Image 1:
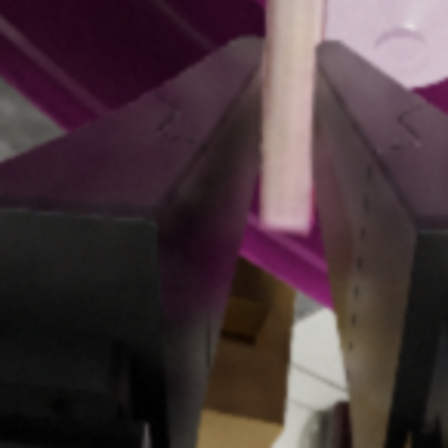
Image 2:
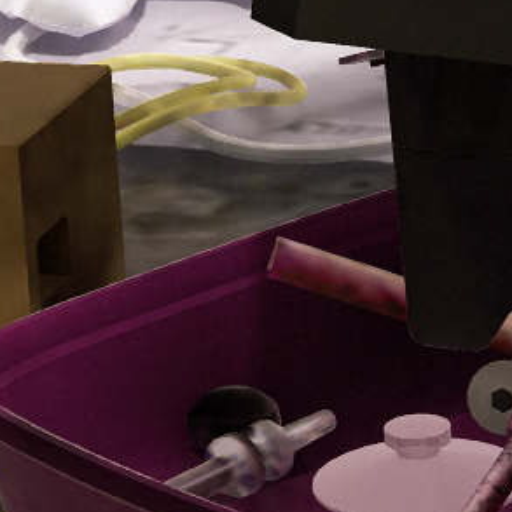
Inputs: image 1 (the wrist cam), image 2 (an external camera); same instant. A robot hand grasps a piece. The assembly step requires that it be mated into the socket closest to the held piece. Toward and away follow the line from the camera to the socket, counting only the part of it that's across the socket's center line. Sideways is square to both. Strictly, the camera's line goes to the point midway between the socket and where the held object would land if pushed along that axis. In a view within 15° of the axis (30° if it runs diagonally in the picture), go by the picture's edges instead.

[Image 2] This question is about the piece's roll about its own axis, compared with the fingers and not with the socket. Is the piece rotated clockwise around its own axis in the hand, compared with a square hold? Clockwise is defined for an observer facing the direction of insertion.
Yes
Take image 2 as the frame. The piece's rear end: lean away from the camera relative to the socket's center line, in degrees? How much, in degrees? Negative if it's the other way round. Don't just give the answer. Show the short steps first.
If it were straight, the piece would be seen about 72° from end-on
It's seen about 94° from end-on
Its rear end leans 94 - 72 = 22° away from the camera, so its leading end points toward the camera
So: 22
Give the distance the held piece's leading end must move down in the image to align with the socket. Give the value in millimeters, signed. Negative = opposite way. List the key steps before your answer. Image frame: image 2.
Leading end at [273, 256], socket at [53, 258]
Gap along the axis ≈ 32.9 mm
Pushed straight in, it lands at [54, 244]
Its miss has a component of 14.5 px up in the image
Scale that way ≈ 6.97 px/mm
Offset = 14.5 / 6.97 = 2.1 mm
So: 2.1
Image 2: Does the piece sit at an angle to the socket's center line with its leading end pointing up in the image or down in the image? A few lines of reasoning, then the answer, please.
Leading end at [273, 256]
30 mm back along its center line: [476, 321]
If it were straight, that would be at [479, 267]
The difference has a component of 54.7 px down in the image
At about 7.16 px/mm, that's 54.7 / 7.16 = 7.6 mm
Its rear end leans asin(7.6 / 30) = 15° that way, so its leading end points up in the image
So: Up
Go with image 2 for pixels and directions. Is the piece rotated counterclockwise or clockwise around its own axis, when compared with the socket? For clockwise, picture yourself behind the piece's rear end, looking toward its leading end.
Clockwise
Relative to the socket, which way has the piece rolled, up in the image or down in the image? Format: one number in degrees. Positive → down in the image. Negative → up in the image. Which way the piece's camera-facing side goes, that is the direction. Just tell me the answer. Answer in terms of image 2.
-14
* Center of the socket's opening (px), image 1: [238, 319]
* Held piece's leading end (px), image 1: [286, 225]
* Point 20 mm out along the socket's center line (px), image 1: [268, 260]
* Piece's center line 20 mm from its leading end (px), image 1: [292, 112]
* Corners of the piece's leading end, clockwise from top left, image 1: [266, 214], [314, 222], [307, 237], [258, 229]
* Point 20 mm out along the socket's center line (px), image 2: [186, 266]
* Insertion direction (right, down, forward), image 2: [-0.93, -0.05, 0.37]
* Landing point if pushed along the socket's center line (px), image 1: [234, 328]
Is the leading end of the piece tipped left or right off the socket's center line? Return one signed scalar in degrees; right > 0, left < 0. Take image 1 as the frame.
20
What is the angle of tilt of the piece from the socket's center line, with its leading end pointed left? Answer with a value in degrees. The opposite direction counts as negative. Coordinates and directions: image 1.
-20
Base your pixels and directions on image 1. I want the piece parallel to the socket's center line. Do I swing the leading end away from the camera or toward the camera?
Away
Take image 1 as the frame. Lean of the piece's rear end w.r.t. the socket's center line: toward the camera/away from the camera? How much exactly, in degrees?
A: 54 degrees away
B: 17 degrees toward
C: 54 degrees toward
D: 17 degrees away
D
